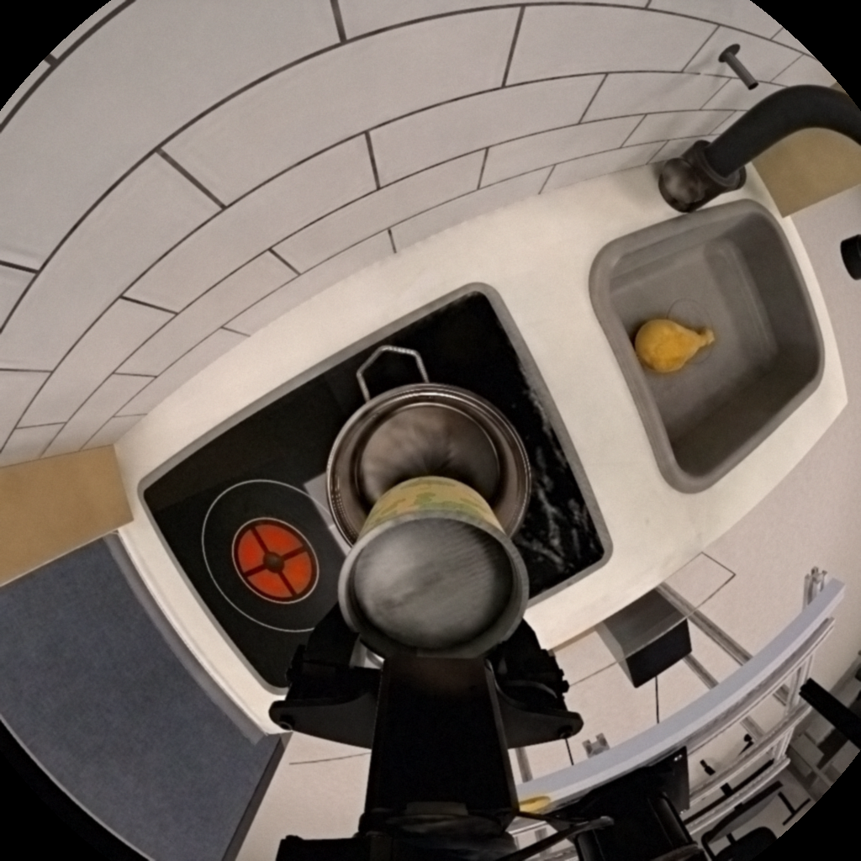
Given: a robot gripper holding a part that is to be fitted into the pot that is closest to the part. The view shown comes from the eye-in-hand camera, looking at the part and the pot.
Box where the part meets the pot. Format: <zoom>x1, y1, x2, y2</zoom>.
<zoom>140, 250, 600, 710</zoom>
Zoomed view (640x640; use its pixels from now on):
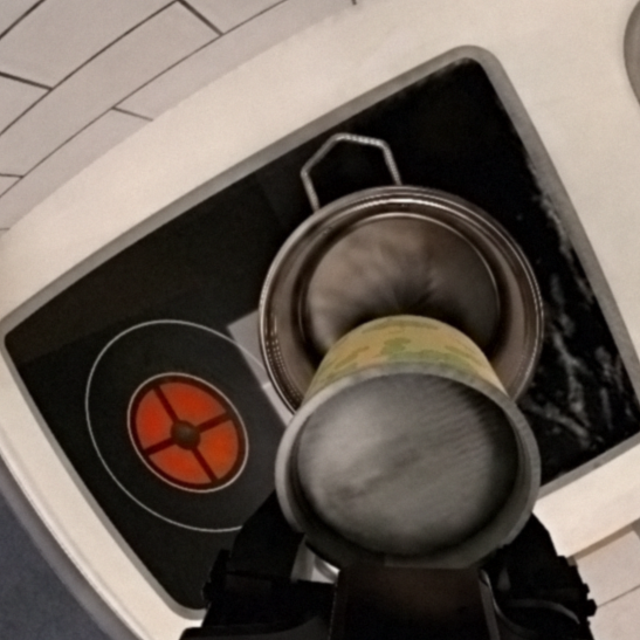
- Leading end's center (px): (405, 406)
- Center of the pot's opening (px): (401, 334)
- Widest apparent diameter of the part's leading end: 186 px
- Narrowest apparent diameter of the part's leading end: 170 px
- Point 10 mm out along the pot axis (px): (401, 341)
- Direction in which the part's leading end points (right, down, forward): [-0.01, -0.09, 1.00]
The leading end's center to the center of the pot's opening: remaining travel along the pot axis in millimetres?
Hard to tell when looking along the axis: about 0 to 7 mm. A look from the side would help.
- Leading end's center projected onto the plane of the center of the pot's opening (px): (404, 403)
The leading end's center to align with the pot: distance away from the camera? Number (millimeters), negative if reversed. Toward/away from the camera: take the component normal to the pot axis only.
-25.3
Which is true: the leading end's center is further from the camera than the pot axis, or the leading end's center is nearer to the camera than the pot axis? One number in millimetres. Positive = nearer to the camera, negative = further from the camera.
-25.3
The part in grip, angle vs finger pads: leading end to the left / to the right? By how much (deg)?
0°
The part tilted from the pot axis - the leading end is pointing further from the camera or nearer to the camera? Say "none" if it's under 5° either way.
none
